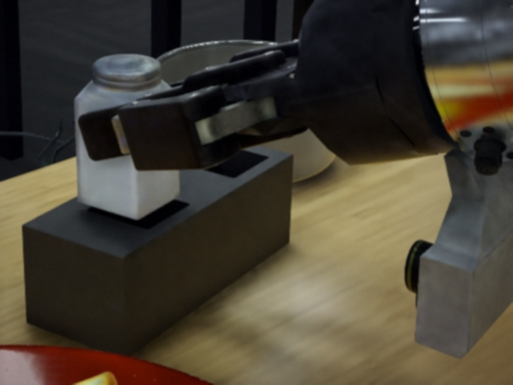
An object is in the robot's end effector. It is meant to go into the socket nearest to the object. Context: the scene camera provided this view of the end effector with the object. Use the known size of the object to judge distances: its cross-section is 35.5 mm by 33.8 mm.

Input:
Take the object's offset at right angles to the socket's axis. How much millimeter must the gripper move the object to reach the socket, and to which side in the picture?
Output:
5 mm to the right
